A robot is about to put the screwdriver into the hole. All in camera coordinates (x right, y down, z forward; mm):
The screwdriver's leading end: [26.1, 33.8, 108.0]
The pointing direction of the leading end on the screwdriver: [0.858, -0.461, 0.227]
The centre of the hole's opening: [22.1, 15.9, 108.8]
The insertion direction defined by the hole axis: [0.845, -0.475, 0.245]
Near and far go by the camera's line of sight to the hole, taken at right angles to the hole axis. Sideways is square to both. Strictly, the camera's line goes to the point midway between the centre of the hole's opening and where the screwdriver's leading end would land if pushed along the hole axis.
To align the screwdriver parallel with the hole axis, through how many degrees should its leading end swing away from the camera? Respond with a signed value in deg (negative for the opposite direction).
1
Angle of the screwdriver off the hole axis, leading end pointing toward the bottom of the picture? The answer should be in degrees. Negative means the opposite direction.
1
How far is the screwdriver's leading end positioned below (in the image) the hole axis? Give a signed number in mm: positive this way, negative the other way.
16.5
